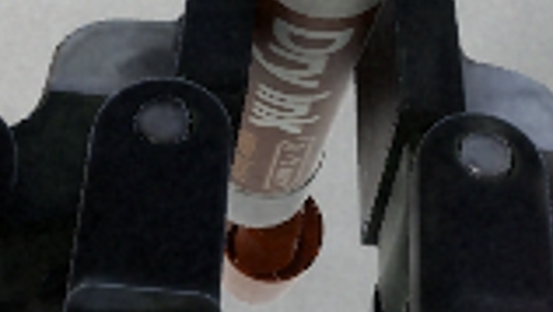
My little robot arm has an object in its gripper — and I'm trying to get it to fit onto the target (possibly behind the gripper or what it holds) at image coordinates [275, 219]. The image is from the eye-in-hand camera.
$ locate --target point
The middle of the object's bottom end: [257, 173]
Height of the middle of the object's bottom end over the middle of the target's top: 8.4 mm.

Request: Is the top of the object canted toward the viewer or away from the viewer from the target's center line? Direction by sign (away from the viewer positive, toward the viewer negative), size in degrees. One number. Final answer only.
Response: -1

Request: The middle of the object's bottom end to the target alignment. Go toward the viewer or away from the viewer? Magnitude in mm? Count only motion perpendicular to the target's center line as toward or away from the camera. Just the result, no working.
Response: toward, 3.5 mm

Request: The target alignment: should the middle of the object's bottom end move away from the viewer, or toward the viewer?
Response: toward

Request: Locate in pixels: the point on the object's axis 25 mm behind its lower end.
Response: [273, 120]

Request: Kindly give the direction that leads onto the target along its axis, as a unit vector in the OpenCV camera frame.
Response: [-0.18, 0.50, 0.85]

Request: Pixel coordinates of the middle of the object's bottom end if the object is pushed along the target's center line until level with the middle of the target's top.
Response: [251, 189]

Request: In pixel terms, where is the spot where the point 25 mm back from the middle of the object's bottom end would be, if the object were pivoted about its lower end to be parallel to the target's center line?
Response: [274, 119]

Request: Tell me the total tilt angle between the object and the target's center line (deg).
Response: 1 deg
